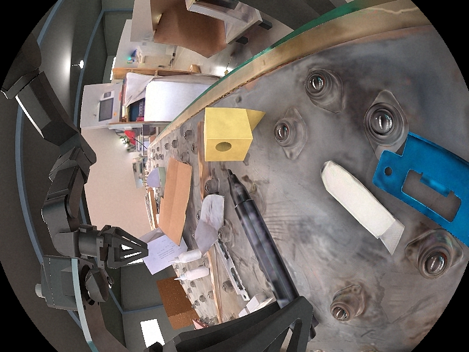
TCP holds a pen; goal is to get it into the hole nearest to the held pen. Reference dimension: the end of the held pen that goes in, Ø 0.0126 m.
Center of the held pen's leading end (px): (228, 169)
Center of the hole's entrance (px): (223, 146)
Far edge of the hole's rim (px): (224, 151)
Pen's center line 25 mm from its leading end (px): (241, 197)
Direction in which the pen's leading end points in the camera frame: [-0.39, -0.82, 0.42]
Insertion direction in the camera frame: [-0.13, -0.89, 0.43]
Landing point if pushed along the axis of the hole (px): (225, 145)
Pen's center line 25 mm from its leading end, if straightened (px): (232, 200)
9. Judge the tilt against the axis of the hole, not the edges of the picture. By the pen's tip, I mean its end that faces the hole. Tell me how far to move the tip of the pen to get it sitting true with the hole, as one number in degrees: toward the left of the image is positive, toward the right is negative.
-15°
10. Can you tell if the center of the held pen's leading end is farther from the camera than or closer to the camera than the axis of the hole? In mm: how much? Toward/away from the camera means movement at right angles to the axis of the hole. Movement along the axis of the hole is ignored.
2 mm closer
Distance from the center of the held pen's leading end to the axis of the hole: 2 mm
